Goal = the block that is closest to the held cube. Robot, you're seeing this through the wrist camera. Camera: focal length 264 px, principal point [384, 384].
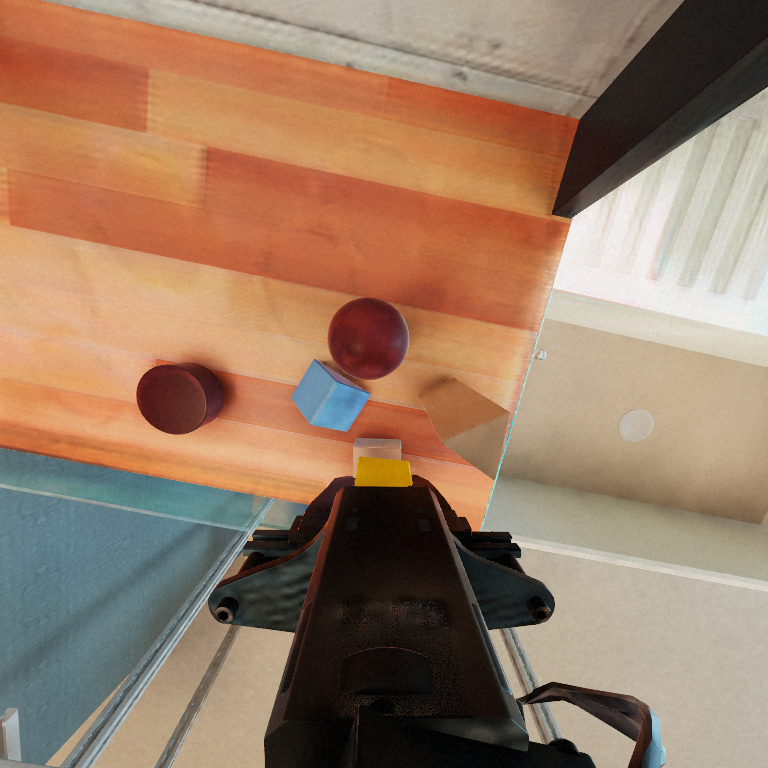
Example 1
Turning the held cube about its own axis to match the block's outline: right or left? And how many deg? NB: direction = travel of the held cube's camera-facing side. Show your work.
Across its leading end, its midline runs from [356, 475] to [405, 480]
Matched to the block, that would run from [356, 477] to [405, 478]
So it's rolled about 5° right
Final answer: 5° left

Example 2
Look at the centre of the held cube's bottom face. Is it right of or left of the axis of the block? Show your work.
Leading end at [380, 478], block at [376, 470]
Gap along the axis ≈ 5.8 mm
Pushed straight on, it lands at [381, 473]
Its miss has a component of 4.7 px right
Scale that way ≈ 1.68 px/mm
Offset = 4.7 / 1.68 = 2.8 mm
Final answer: right

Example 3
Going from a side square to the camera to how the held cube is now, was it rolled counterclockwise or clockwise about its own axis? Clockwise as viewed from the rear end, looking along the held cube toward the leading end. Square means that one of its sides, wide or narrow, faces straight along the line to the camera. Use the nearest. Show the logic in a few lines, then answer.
Across its leading end, its midline runs from [356, 475] to [405, 480]
Square to the camera, that would run from [356, 478] to [405, 477]
So it's rolled about 7° clockwise
Final answer: clockwise

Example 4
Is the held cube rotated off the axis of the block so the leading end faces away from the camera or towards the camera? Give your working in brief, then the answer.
If it were straight, the held cube would be seen about 30° from end-on
It's seen about 41° from end-on
Its rear end leans 41 - 30 = 11° away from the camera, so its leading end points towards the camera
Final answer: towards

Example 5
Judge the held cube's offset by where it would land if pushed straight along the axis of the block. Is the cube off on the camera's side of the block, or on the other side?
the other side

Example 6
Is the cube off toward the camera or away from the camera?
away from the camera

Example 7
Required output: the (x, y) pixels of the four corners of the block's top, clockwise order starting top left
[352, 446], [401, 448], [399, 492], [352, 491]

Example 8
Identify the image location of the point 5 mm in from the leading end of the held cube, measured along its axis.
[380, 484]

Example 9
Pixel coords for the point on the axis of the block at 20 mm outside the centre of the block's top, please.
[375, 489]

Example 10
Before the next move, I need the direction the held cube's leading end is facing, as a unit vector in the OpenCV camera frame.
[-0.01, -0.36, 0.93]

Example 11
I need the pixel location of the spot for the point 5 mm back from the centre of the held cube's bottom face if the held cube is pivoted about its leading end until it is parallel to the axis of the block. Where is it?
[380, 482]
